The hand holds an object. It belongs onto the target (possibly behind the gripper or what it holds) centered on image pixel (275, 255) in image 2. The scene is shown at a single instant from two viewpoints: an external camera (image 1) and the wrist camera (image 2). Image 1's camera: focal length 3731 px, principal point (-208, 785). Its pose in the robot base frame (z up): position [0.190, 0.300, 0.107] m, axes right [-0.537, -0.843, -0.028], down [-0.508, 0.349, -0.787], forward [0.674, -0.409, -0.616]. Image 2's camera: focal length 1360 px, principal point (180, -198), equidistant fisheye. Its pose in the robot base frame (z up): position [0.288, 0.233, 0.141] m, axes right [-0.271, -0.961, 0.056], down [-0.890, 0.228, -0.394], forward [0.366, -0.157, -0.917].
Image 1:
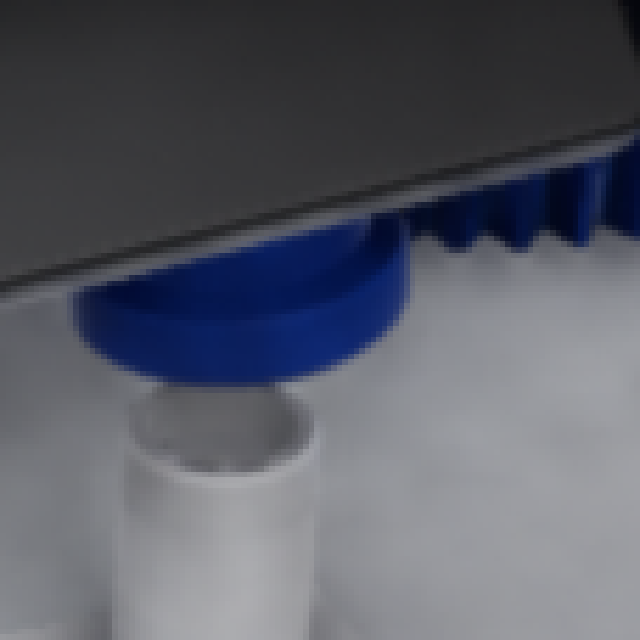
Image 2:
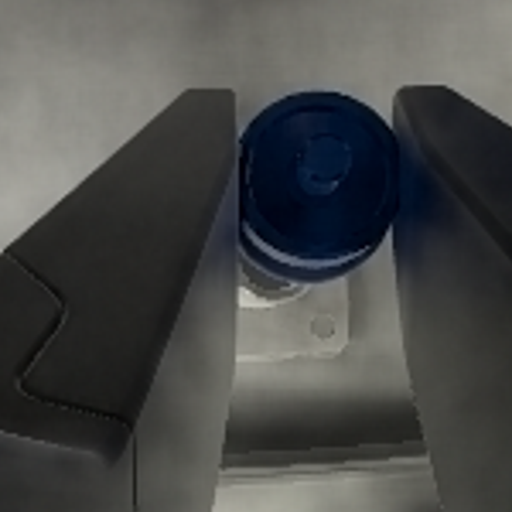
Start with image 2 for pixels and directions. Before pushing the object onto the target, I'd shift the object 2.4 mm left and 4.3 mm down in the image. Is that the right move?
Not yet. Tilt the object's back end 5° right and 2° down in the image, pivoting on its leading end. Then make that move, and guide it straight on.
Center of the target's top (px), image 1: (221, 423)
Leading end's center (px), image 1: (238, 303)
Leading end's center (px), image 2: (307, 202)
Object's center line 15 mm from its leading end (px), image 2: (319, 173)
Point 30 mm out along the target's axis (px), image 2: (332, 221)
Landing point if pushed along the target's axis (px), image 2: (302, 206)
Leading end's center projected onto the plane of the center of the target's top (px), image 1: (235, 361)
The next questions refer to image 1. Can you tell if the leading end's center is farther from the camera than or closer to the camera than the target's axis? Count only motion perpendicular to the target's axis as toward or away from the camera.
Farther
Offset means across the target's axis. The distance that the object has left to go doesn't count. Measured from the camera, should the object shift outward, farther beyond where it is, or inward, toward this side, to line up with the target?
Inward
